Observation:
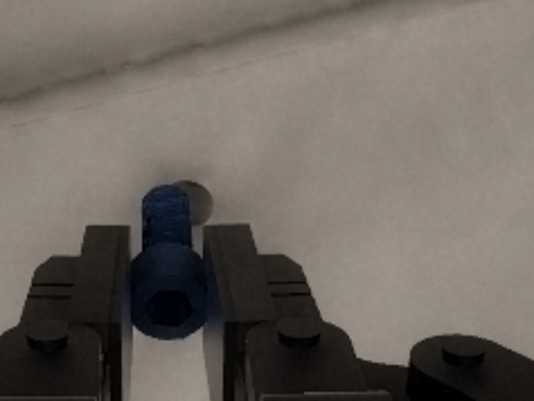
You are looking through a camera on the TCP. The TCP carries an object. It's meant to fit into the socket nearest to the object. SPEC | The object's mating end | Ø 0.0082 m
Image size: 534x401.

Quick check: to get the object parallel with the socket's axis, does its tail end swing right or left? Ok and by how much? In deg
11° left

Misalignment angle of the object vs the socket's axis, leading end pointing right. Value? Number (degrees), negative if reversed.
-11

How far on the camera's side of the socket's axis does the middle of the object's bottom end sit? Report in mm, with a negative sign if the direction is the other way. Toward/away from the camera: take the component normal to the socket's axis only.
+1.3

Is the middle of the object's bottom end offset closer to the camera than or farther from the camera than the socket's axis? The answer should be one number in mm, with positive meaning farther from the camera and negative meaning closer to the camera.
-1.3
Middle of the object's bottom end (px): (165, 203)
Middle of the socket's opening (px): (187, 204)
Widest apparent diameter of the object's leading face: 48 px
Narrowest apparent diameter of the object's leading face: 39 px
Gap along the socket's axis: 4.2 mm
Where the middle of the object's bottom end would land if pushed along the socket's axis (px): (169, 191)
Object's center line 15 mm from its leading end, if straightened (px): (149, 249)
